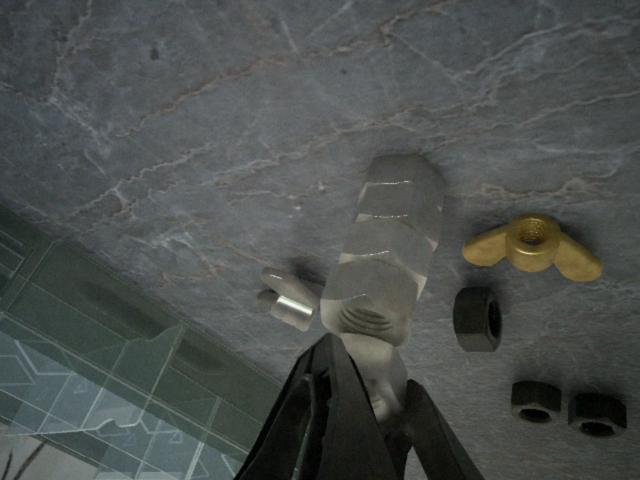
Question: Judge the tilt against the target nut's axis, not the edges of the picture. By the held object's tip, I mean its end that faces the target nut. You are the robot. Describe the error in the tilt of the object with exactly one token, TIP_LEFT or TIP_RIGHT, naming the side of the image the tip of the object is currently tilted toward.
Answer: TIP_LEFT
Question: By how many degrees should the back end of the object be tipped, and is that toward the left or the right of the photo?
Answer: 4°, toward the left.
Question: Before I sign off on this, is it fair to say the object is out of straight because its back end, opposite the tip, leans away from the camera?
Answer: No
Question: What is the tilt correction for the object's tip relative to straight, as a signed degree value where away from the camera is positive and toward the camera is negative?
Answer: -8°
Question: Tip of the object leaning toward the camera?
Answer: No
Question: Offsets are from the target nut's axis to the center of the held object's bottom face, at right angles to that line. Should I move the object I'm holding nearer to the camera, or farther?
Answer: I should move it nearer.
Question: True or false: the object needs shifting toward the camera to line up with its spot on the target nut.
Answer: True
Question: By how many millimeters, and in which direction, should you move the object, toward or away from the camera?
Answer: 11 mm toward the camera
